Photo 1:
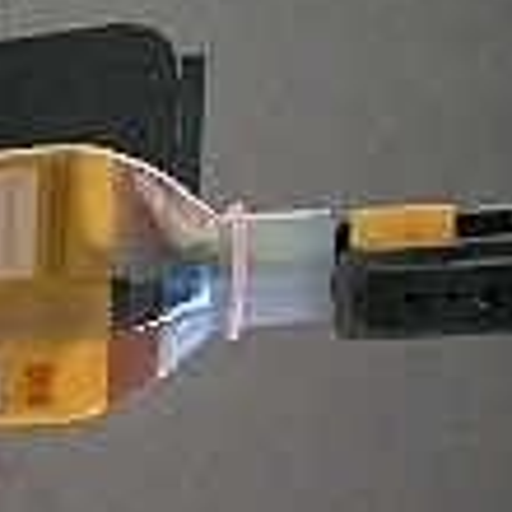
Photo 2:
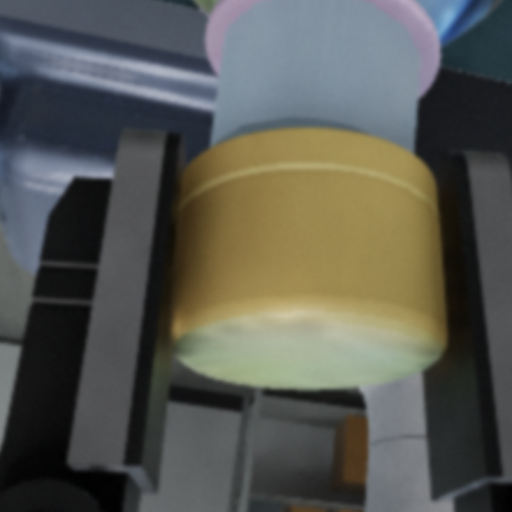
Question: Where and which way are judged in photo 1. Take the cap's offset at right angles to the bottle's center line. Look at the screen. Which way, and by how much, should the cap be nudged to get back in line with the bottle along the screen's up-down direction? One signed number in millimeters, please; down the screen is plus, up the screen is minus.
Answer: -3 mm
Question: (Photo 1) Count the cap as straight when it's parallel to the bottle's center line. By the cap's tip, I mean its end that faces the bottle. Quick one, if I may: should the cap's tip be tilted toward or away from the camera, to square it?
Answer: Toward
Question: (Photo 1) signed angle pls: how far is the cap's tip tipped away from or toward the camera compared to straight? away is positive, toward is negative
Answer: +6°
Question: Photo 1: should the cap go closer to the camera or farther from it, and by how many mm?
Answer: closer to the camera, 1 mm
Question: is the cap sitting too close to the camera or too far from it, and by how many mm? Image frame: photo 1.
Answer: too far from the camera, 1 mm
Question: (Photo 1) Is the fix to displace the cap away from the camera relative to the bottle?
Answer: No
